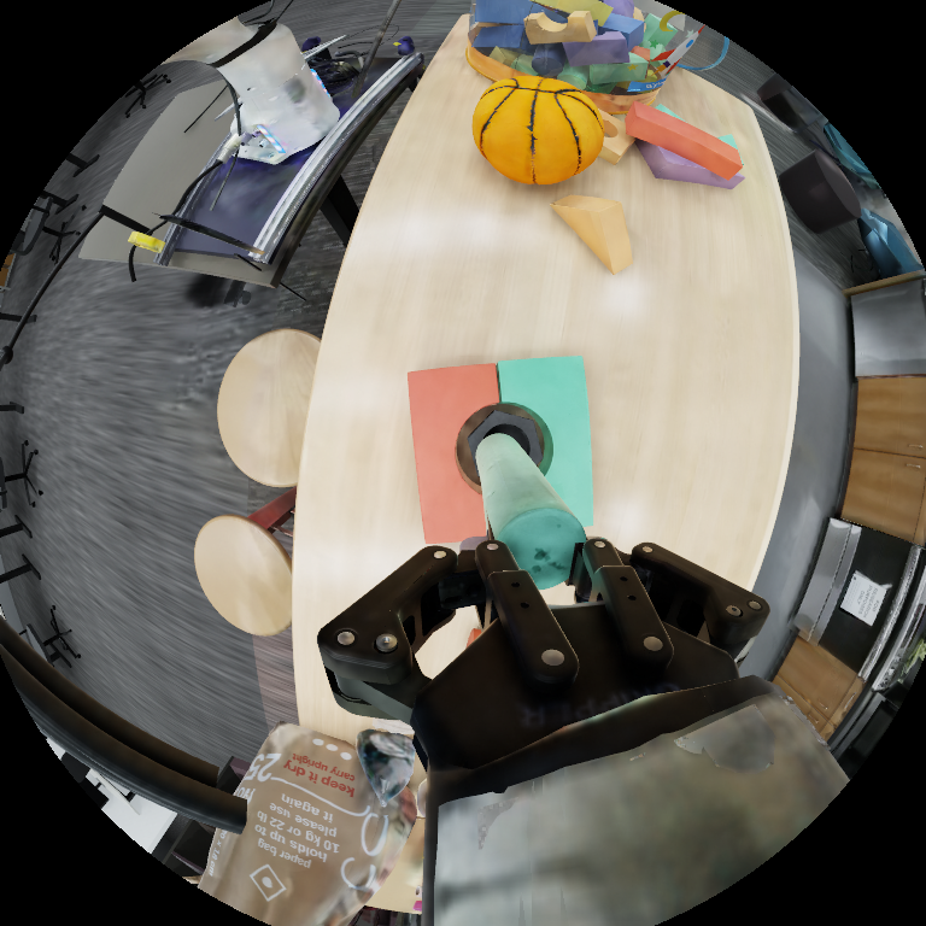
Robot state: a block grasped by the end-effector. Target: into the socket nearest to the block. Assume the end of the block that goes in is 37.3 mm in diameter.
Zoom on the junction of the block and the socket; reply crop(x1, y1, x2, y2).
crop(430, 390, 560, 520)
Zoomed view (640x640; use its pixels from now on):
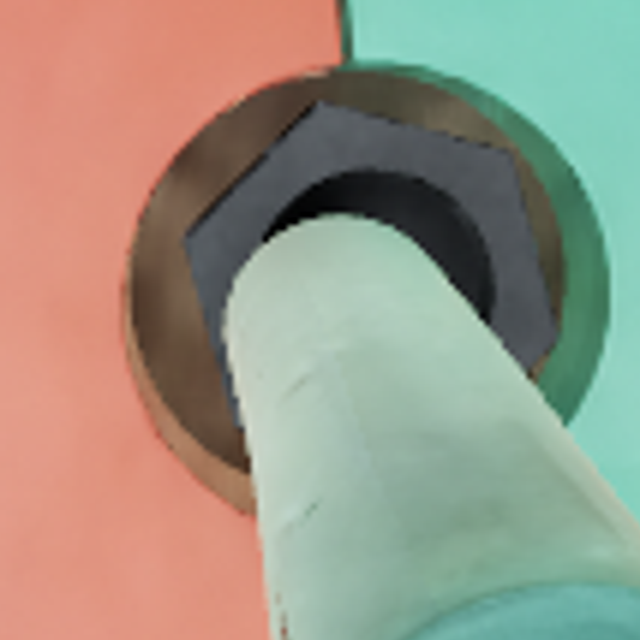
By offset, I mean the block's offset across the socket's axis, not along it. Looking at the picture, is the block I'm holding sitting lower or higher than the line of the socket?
lower
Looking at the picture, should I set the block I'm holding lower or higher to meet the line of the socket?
higher
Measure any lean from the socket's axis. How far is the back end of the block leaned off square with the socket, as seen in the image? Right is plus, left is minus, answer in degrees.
2°
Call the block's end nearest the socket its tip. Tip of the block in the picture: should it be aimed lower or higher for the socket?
lower
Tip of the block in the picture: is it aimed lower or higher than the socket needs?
higher
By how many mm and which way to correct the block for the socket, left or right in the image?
7 mm right
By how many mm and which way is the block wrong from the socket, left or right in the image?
7 mm left
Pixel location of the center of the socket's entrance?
(374, 290)
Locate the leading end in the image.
(338, 326)
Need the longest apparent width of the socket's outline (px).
243
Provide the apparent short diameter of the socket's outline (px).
240
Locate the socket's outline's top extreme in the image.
(375, 168)
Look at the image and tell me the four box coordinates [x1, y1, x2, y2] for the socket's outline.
[252, 168, 494, 410]
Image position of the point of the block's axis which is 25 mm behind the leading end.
(357, 366)
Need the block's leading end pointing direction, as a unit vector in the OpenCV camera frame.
[-0.01, -0.26, 0.97]
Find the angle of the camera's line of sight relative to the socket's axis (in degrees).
7
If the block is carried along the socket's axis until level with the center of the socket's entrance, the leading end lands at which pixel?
(333, 320)
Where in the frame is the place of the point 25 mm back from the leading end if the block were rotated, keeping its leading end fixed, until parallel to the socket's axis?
(351, 341)
